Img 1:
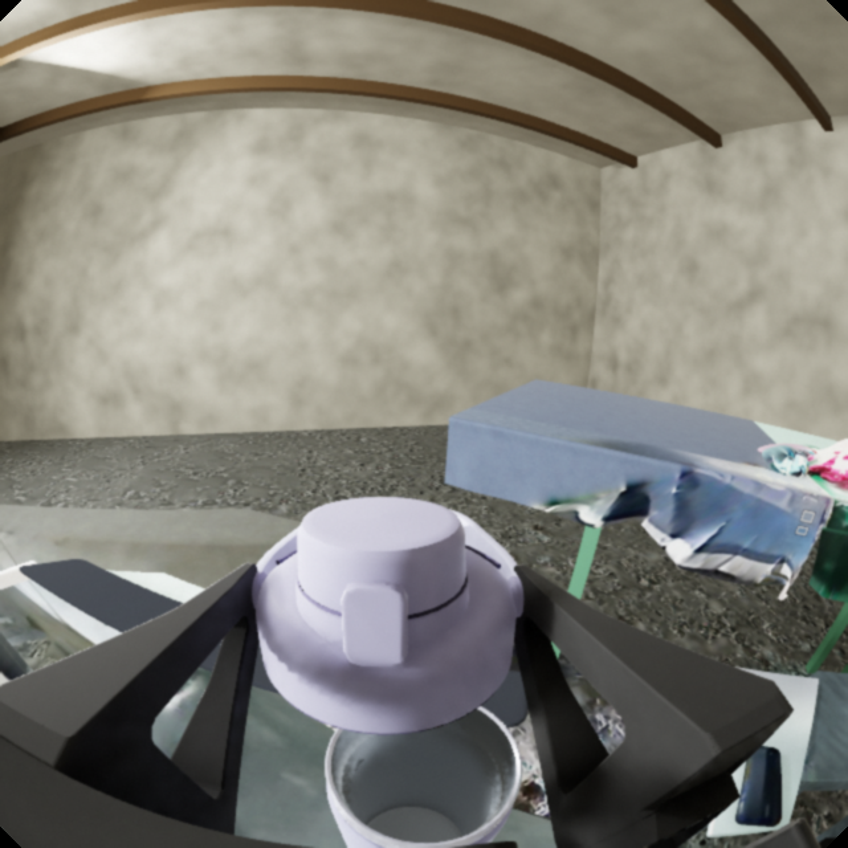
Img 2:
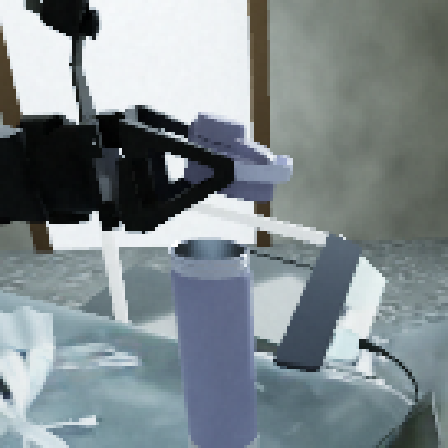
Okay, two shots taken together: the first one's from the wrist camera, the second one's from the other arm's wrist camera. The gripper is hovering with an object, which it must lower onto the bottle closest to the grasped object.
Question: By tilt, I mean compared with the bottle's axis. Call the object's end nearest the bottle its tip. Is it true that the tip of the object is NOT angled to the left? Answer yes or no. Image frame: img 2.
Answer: no
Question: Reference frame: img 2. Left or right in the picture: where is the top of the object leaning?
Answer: Right
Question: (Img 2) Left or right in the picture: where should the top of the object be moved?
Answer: Left
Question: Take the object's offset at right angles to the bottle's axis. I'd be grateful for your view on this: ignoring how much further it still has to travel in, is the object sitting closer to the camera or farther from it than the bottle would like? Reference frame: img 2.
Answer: farther
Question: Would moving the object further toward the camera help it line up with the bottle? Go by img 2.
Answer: Yes
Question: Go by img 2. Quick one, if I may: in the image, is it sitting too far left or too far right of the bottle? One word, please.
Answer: right
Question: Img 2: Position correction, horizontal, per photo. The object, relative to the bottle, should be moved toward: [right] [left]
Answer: Left
